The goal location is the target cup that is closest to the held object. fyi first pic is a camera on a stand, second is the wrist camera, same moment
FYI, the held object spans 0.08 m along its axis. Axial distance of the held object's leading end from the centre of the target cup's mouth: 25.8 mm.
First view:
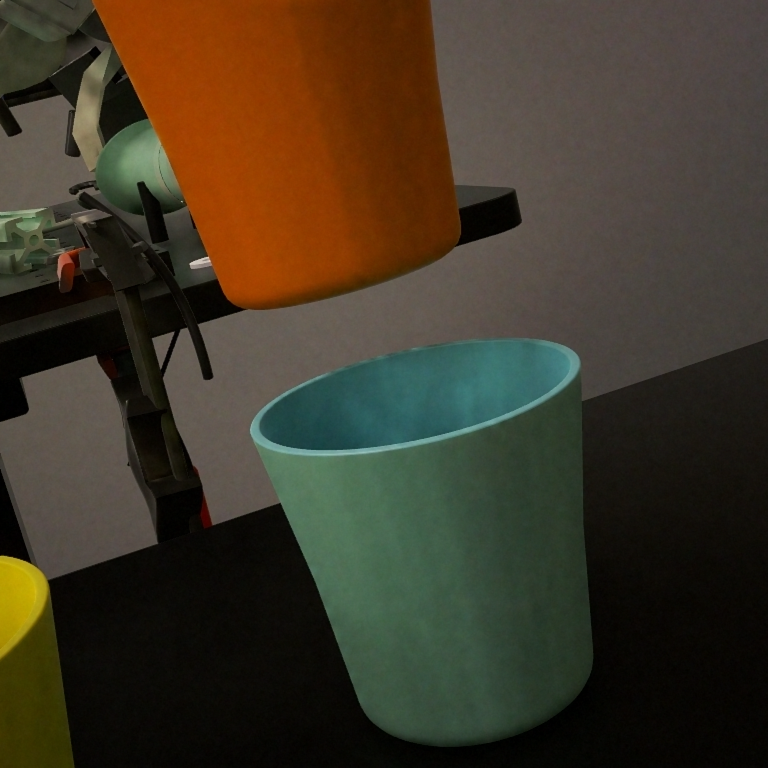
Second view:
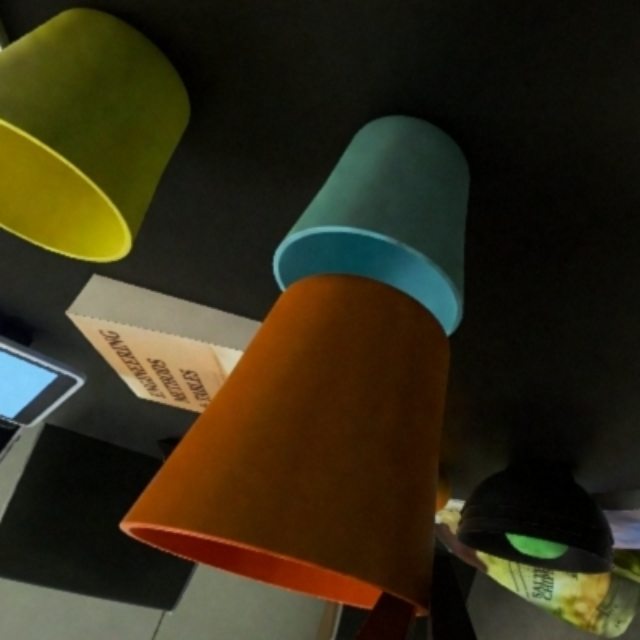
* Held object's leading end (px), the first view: (347, 277)
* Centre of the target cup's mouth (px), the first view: (413, 389)
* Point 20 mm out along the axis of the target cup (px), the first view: (395, 308)
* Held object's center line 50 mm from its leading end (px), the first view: (290, 75)
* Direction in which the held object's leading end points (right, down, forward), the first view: [0.26, 0.94, 0.24]
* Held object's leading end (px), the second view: (367, 326)
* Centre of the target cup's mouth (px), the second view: (367, 297)
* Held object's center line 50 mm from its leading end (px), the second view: (318, 463)
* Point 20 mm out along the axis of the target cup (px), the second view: (353, 338)
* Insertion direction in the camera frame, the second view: [0.21, -0.84, 0.49]
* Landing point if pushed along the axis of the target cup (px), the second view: (385, 268)
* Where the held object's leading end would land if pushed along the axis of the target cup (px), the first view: (369, 376)

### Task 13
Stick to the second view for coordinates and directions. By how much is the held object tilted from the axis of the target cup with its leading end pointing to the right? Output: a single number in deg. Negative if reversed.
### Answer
1

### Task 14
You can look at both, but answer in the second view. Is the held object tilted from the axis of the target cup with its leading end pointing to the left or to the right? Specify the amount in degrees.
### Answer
Right, 1 degree

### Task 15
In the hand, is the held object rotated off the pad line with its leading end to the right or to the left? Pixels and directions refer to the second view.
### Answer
Right

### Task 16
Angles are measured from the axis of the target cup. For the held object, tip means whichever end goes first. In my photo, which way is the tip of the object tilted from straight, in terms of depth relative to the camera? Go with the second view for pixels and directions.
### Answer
Away from the camera

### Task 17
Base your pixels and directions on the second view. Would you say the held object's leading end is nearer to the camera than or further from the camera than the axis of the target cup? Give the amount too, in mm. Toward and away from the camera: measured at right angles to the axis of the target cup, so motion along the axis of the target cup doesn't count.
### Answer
Nearer, 22.2 mm

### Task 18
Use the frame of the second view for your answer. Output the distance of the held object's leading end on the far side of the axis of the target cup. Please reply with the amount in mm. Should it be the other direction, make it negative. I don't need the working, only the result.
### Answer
-22.2

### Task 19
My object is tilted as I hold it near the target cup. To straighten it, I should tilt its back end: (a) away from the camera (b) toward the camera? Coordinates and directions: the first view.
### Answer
b

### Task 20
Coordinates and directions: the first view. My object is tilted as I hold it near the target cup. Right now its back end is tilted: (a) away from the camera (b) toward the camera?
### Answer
a

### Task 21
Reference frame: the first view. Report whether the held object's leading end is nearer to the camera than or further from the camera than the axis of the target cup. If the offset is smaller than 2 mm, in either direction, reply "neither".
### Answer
Further

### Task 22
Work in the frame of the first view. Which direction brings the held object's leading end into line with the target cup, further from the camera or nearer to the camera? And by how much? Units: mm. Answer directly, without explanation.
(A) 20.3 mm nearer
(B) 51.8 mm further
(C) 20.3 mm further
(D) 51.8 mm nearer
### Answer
A
